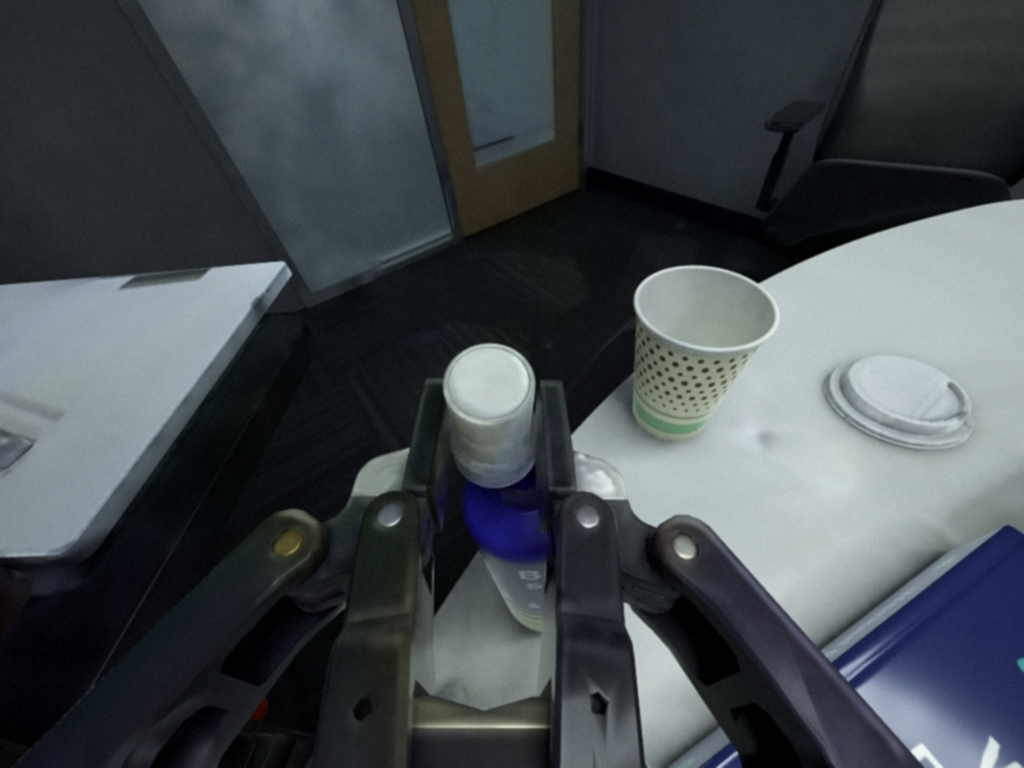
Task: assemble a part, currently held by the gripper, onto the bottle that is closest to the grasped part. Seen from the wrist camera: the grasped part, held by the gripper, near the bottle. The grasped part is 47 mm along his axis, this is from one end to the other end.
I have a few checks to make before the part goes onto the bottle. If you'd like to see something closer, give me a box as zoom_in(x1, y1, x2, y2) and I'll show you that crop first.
zoom_in(360, 280, 680, 600)
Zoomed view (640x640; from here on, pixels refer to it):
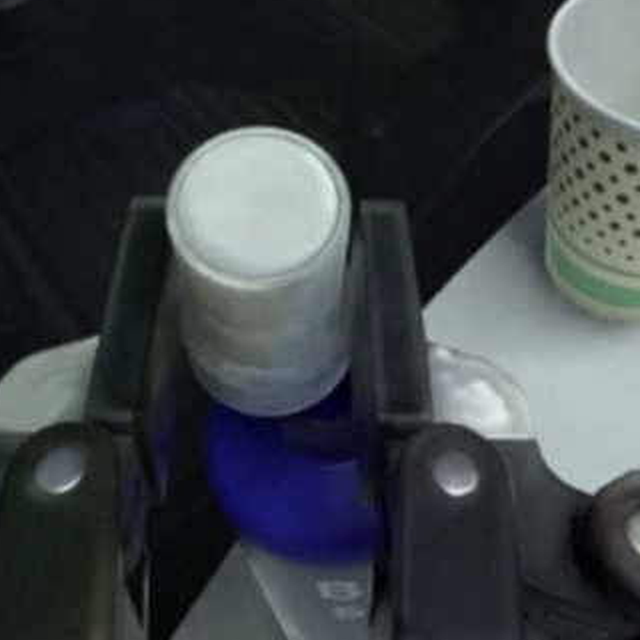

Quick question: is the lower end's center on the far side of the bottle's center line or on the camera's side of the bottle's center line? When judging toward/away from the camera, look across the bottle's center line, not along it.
Far side

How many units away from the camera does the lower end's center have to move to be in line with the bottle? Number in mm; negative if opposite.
-4.9

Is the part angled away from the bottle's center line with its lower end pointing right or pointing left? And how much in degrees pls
Left, 4°

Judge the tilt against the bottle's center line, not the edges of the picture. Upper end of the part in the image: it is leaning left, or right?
right

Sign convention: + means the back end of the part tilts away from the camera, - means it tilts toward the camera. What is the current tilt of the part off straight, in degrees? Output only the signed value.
-16

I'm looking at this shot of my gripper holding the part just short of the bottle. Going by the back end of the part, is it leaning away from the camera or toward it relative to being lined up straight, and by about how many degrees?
Toward the camera, 16°
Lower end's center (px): (269, 331)
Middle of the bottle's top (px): (319, 368)
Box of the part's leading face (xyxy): [184, 254, 354, 416]
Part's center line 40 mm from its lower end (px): (261, 227)
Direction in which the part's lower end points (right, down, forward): [-0.01, 0.46, 0.89]
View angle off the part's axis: 18°
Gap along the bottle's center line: 7.3 mm
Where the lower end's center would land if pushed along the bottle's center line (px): (275, 354)
